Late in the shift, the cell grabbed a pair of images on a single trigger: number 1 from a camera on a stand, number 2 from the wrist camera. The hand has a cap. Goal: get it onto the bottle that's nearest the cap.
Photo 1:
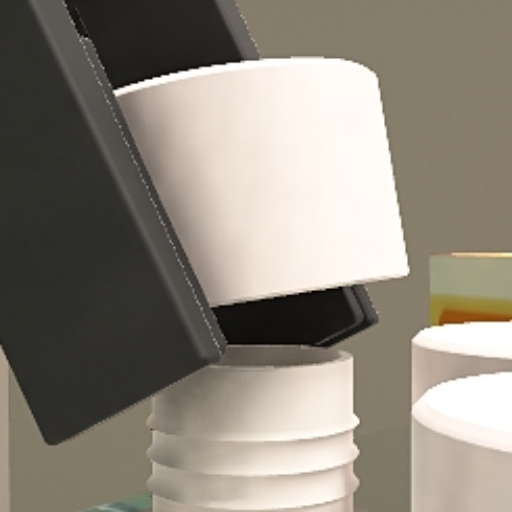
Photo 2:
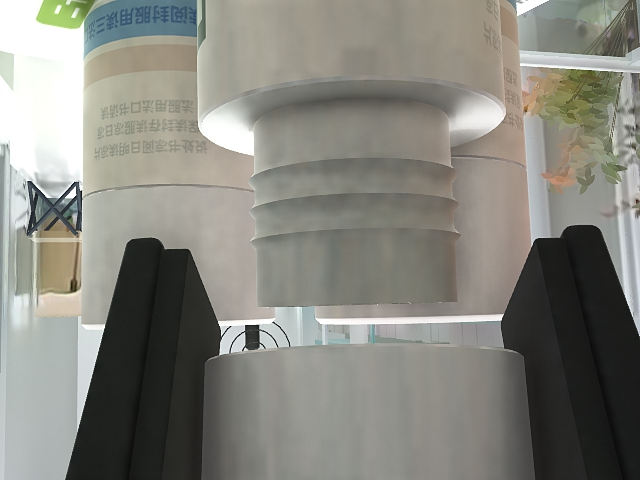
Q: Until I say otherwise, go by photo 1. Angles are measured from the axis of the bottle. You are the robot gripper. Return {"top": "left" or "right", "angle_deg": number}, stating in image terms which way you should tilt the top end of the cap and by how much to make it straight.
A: {"top": "right", "angle_deg": 8.6}
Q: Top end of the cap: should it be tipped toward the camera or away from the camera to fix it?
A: toward
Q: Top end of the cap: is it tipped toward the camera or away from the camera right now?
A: away
